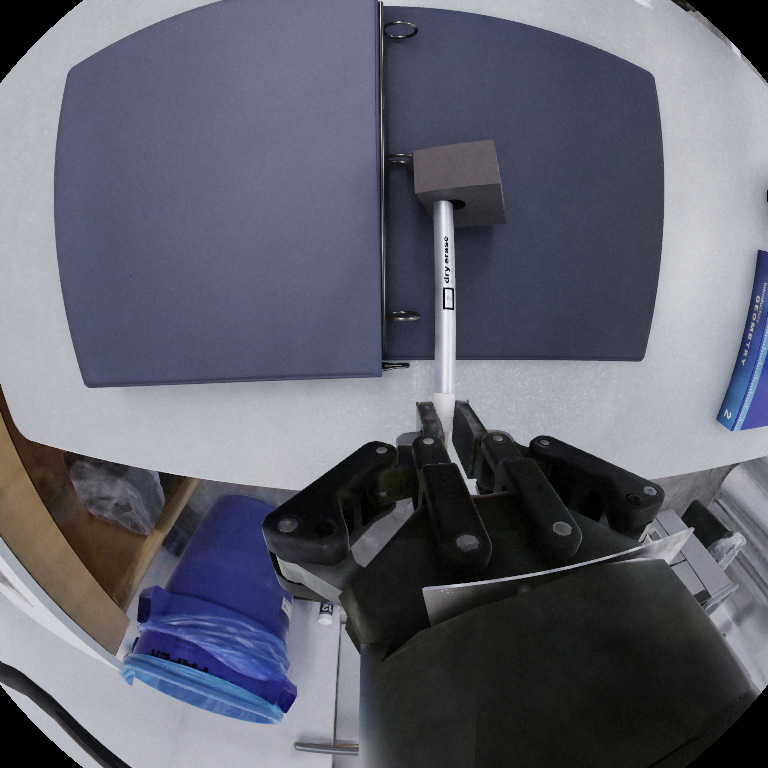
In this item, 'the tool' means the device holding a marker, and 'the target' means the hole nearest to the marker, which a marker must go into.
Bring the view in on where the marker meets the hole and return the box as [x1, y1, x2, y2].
[400, 180, 500, 280]
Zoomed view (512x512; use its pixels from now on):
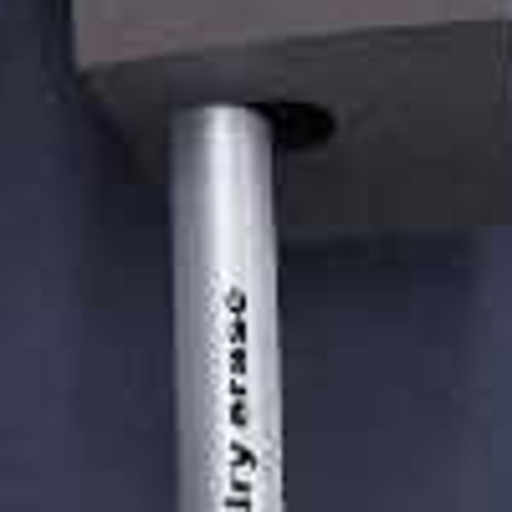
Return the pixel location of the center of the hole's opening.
(279, 127)
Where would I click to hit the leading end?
(218, 122)
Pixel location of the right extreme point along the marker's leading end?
(268, 121)
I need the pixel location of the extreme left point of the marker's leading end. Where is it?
(169, 123)
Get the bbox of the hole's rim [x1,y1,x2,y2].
[221, 99, 337, 153]
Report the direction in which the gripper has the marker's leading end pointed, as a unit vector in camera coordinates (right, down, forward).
[0.01, -1.00, -0.06]
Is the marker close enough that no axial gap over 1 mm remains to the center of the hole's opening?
yes
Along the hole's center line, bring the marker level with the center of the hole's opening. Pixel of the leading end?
(218, 116)
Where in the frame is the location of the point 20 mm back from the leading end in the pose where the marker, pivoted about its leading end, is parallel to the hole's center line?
(228, 292)
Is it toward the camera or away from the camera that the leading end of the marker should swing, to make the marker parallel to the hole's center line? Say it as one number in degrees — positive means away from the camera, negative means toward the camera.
1
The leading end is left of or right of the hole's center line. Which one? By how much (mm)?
6 mm left
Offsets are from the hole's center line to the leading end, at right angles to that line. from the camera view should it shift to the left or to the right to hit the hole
to the right
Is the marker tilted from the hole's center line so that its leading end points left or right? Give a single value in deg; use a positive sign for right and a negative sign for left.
1
